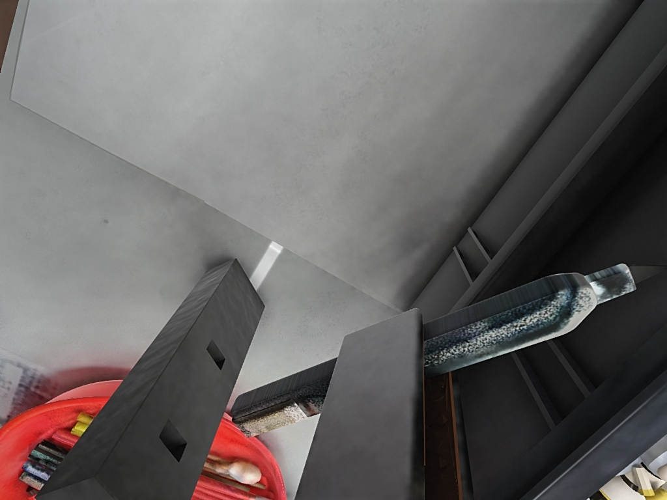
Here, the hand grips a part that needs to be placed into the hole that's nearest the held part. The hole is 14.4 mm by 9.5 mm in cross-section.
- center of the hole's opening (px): (173, 440)
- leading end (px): (240, 418)
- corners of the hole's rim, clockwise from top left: (168, 418), (187, 443), (178, 462), (158, 437)
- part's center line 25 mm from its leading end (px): (292, 399)
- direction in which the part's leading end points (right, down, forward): [-0.83, 0.42, 0.37]
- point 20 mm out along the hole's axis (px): (216, 425)
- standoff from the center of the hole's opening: 31.8 mm
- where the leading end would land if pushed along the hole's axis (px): (170, 442)
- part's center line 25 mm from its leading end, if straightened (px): (299, 398)
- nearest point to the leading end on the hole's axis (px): (242, 416)
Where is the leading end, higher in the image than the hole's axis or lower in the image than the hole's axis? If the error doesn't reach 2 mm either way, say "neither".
neither
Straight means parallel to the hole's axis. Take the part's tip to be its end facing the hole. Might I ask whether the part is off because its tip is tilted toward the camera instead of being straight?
No
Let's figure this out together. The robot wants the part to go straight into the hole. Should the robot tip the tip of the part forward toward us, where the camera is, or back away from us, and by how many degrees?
Forward toward us, 11.1 degrees.
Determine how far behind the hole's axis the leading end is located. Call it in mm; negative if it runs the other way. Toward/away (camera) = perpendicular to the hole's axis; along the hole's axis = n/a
-2.1
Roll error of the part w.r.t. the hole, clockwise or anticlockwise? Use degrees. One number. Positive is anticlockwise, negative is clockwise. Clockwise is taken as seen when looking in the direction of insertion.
+1.8
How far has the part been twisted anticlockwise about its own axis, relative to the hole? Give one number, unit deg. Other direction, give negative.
+1.8
